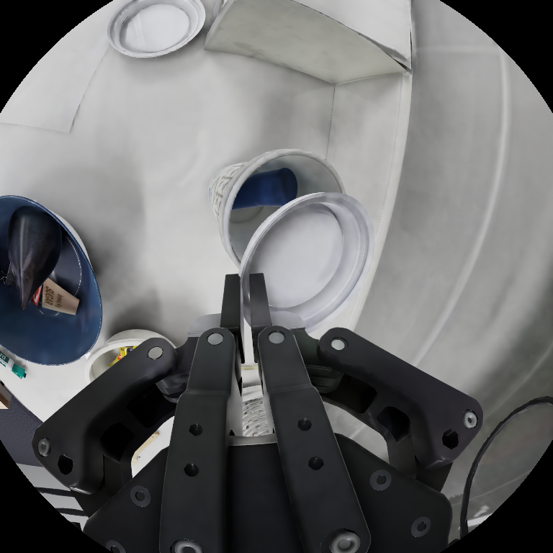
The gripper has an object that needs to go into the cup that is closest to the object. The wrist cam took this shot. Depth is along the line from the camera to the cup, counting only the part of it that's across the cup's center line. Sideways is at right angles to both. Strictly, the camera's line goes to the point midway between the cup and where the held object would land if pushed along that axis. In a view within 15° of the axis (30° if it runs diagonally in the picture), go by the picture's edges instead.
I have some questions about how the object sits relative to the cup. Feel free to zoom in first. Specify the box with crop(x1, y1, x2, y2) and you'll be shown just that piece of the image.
crop(120, 60, 400, 340)
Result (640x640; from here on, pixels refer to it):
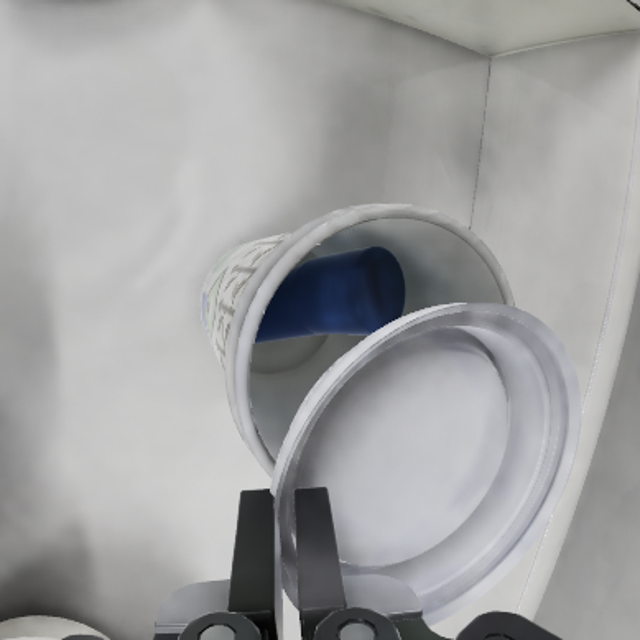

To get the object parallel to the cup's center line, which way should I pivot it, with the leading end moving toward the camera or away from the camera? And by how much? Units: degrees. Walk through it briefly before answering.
If it were straight, the object would be seen about 43° from end-on
It's seen about 44° from end-on
Its tail end leans 44 - 43 = 1° away from the camera, so its leading end points toward the camera
=> away, 1 degree

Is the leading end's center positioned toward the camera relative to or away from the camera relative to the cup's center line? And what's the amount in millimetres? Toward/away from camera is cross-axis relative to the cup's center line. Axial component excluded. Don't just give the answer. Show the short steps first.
Leading end at (408, 457), cup at (400, 372)
Gap along the axis ≈ 11.5 mm
Pushed straight in, it lands at (386, 440)
Its miss has a component of 26.3 px away from the camera
Scale that way ≈ 2.84 px/mm
Offset = 26.3 / 2.84 = 9.3 mm
=> away, 9.3 mm

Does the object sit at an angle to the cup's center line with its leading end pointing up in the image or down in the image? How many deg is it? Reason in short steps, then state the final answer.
Leading end at (408, 457)
20 mm back along its center line: (453, 493)
If it were straight, that would be at (453, 492)
The difference has a component of 0.7 px down in the image
At about 4.17 px/mm, that's 0.7 / 4.17 = 0.2 mm
Its tail end leans asin(0.2 / 20) = 1° that way, so its leading end points up in the image
=> up, 1 degree

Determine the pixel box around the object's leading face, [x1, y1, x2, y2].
[278, 321, 510, 569]

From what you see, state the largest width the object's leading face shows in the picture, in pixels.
273 px

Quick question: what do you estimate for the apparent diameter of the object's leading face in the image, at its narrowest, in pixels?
202 px

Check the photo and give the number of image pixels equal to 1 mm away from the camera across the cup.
3.0

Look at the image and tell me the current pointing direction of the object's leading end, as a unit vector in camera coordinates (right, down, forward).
[-0.47, -0.49, 0.73]

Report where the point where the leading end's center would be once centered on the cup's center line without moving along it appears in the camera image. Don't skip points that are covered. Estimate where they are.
(424, 385)
